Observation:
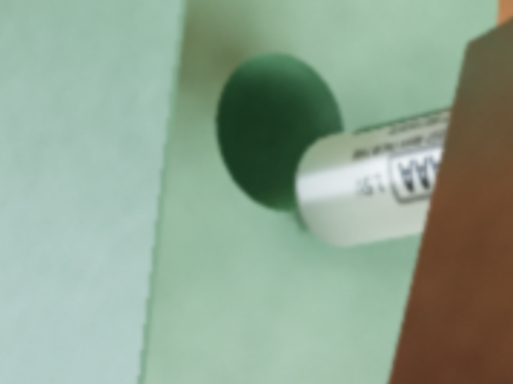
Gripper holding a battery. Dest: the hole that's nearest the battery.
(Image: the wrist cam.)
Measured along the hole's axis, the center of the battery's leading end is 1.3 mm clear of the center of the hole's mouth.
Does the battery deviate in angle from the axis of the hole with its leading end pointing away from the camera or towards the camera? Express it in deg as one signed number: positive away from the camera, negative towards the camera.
0
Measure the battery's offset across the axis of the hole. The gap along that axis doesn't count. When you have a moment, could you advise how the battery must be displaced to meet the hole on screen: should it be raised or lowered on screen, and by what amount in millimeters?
Raised, 6.5 mm
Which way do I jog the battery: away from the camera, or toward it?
toward
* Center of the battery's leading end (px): (336, 191)
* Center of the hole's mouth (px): (281, 131)
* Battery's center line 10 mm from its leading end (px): (406, 176)
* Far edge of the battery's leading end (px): (377, 181)
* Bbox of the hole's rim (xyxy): [215, 53, 344, 211]
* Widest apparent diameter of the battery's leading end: 112 px
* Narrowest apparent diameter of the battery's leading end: 85 px
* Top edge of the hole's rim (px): (264, 53)
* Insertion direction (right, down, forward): [-0.66, 0.24, 0.72]
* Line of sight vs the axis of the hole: 38°
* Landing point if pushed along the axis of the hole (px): (327, 193)
